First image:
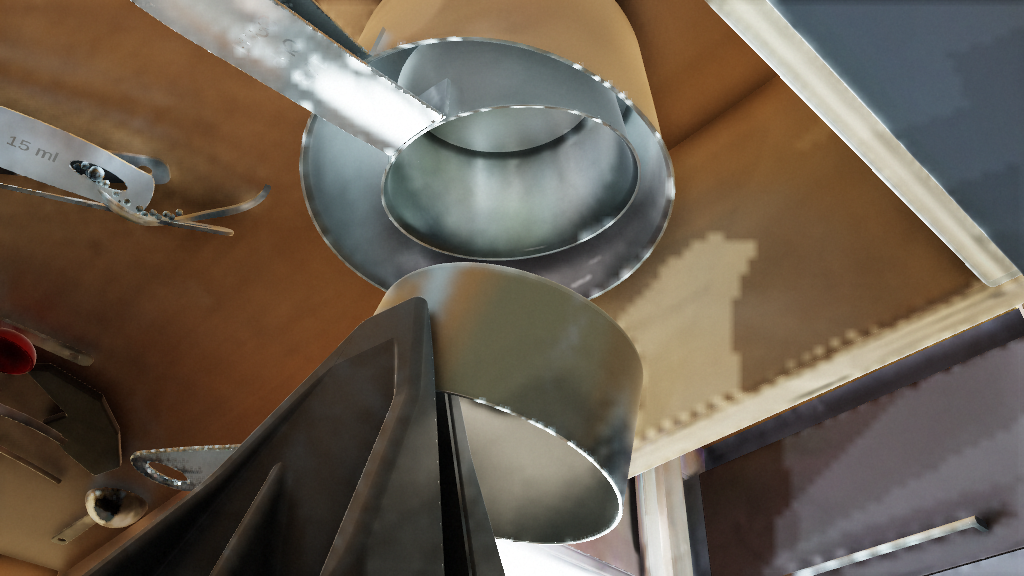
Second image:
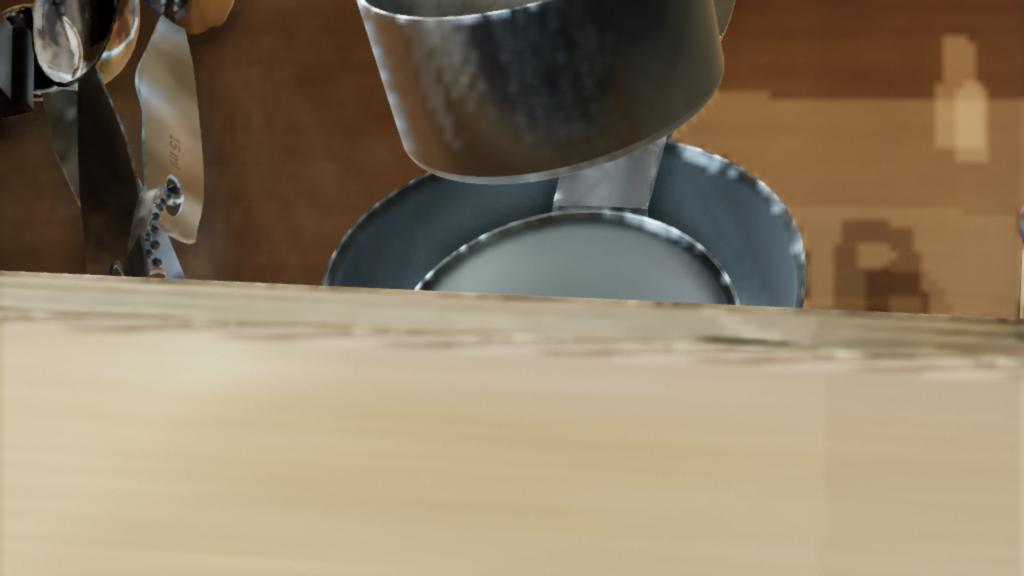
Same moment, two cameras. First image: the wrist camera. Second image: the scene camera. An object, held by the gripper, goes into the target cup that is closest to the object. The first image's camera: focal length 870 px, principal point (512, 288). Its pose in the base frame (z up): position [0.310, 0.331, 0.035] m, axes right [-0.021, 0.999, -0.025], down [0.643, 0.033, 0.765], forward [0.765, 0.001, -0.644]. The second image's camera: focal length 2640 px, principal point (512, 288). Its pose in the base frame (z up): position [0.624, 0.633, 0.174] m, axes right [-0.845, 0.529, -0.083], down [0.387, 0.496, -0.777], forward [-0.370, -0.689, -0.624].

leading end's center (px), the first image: (510, 344)
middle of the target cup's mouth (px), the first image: (488, 196)
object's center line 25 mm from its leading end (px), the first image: (475, 453)
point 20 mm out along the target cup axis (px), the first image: (484, 262)
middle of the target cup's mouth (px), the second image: (569, 282)
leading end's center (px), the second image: (562, 110)
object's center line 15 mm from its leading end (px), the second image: (541, 26)
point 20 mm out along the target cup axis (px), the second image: (561, 189)
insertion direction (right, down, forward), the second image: [0.08, 0.78, 0.62]
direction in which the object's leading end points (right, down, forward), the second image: [0.23, 0.86, 0.47]
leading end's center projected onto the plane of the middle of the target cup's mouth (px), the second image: (579, 304)
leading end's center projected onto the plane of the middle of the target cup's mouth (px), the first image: (514, 203)
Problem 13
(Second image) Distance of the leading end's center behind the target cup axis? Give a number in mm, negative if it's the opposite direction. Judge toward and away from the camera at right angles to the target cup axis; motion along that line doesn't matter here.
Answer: -6
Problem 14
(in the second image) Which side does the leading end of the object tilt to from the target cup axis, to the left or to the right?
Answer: right
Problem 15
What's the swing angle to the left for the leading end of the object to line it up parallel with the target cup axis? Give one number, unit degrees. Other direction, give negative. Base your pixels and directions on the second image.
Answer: 8
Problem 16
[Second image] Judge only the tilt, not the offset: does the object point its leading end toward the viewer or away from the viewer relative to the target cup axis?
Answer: toward
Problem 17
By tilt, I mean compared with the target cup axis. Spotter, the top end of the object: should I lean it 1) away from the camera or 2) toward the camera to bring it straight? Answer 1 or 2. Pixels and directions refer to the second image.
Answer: 2
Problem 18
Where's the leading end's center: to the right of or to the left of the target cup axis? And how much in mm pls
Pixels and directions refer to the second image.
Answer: right, 1 mm
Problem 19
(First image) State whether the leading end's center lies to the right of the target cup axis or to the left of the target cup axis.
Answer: right
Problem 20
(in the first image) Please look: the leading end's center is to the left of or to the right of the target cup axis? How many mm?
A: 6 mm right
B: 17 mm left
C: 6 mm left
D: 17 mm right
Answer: A
